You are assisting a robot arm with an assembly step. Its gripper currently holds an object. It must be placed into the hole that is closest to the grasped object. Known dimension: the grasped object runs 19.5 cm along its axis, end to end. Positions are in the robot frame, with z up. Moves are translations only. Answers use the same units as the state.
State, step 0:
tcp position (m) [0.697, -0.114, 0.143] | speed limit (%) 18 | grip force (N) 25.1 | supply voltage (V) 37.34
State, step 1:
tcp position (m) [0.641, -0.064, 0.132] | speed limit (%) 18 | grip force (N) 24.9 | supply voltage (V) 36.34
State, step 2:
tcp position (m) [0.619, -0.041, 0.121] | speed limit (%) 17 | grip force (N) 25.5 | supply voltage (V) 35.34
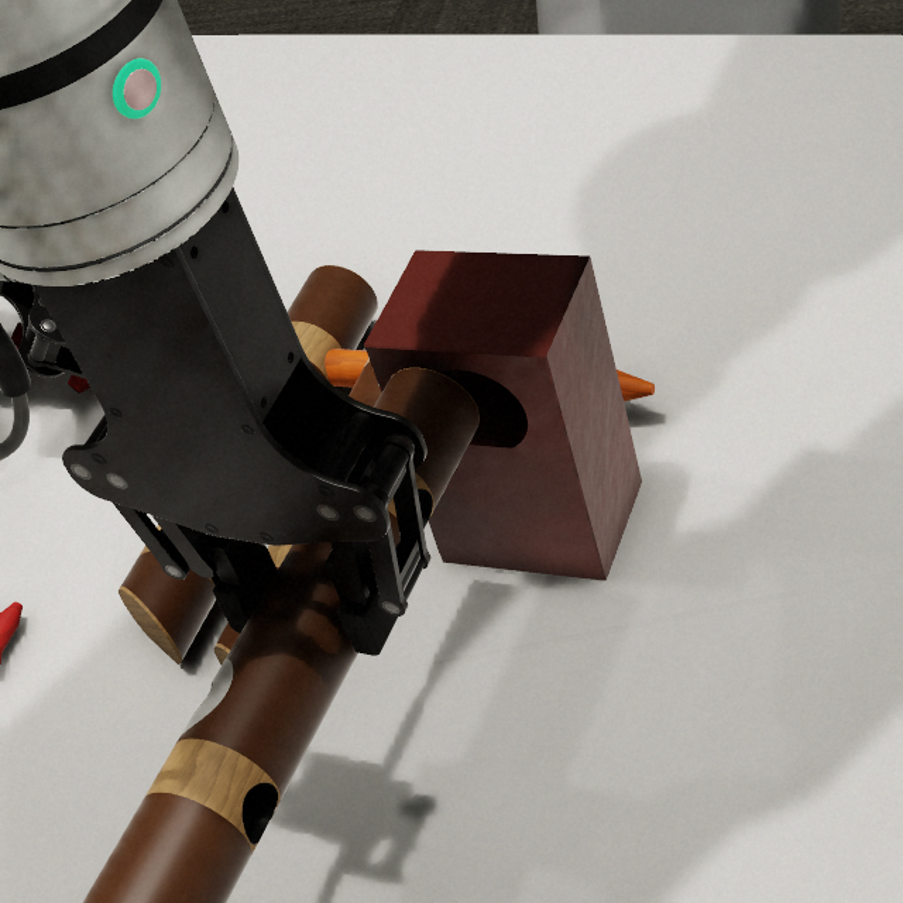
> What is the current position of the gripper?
[0.619, -0.041, 0.121]
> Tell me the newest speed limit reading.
17%
